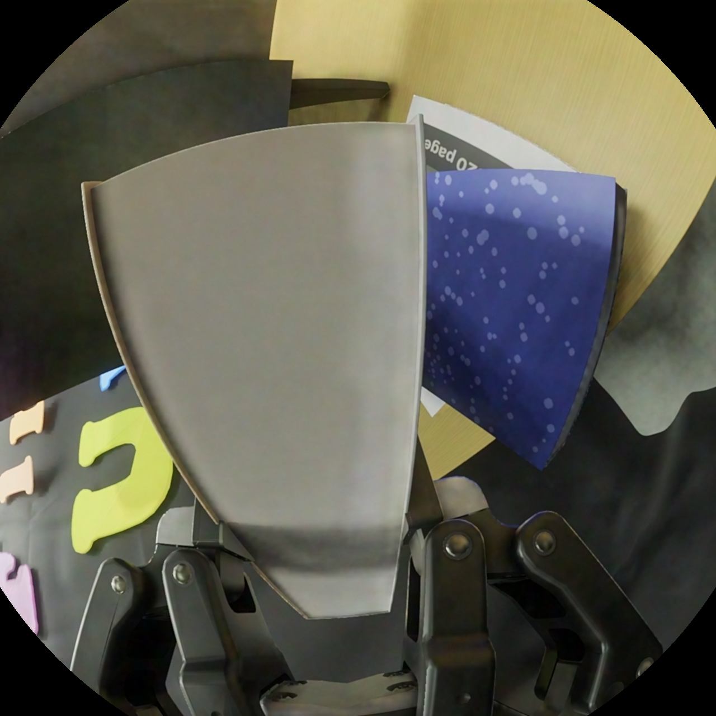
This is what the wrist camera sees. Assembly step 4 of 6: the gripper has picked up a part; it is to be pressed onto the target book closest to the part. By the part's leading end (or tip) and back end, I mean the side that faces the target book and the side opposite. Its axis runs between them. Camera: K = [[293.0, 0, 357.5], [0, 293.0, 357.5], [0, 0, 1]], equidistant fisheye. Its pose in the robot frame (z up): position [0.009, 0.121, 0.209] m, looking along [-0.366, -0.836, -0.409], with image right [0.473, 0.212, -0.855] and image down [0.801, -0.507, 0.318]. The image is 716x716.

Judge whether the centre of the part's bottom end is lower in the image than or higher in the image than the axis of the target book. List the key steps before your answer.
Leading end at (352, 336), target book at (423, 291)
Gap along the axis ≈ 62.7 mm
Pushed straight on, it lands at (428, 311)
Its miss has a component of 21.2 px toward the bottom of the picture
Scale that way ≈ 1.4 px/mm
Offset = 21.2 / 1.4 = 15.1 mm
Answer: Lower

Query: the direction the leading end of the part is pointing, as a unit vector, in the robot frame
[0.36, 0.20, -0.91]

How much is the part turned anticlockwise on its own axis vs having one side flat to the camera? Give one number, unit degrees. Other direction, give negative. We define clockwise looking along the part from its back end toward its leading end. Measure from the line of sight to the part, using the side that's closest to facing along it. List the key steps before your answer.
Across its leading end, its midline runs from (343, 191) to (359, 438)
Square to the camera, that would run from (340, 206) to (365, 466)
So it's rolled about 24° clockwise
Answer: -24

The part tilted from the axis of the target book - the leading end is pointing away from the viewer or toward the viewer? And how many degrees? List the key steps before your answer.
If it were straight, the part would be seen about 65° from end-on
It's seen about 86° from end-on
Its back end leans 86 - 65 = 21° away from the viewer, so its leading end points toward the viewer
Answer: 21° toward

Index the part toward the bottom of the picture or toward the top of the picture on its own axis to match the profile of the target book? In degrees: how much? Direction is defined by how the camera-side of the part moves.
1° down

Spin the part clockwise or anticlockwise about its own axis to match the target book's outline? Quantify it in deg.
1° clockwise

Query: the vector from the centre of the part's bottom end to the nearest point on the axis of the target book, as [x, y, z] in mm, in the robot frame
[-12.6, 8.4, 0.0]

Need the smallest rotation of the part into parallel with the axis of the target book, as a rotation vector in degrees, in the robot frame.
[-12, 22, 0]

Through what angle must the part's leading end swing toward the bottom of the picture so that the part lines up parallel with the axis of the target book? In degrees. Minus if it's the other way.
-12

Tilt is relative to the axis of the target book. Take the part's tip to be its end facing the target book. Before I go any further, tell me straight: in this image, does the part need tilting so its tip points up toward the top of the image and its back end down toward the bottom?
Yes

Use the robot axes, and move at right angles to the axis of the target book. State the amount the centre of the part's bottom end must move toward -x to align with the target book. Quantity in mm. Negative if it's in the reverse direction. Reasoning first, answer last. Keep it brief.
Move toward the bottom of the picture ≈ -15.1 mm, along [0.86, -0.52, 0.00]
Move away from the viewer ≈ -0.7 mm, along [-0.52, -0.86, 0.00]
x: -15.1 × 0.86 + -0.7 × -0.52 = -12.6 mm
Answer: 12.6

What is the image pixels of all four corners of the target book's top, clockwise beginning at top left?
(334, 187), (616, 176), (542, 472), (350, 337)

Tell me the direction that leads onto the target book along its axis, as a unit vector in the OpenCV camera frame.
[0.86, -0.32, 0.41]

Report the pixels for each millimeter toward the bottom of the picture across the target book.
1.4

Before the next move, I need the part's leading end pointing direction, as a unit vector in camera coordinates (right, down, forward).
[0.99, -0.10, 0.07]

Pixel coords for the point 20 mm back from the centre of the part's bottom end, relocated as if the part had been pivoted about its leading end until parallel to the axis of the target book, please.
(323, 346)
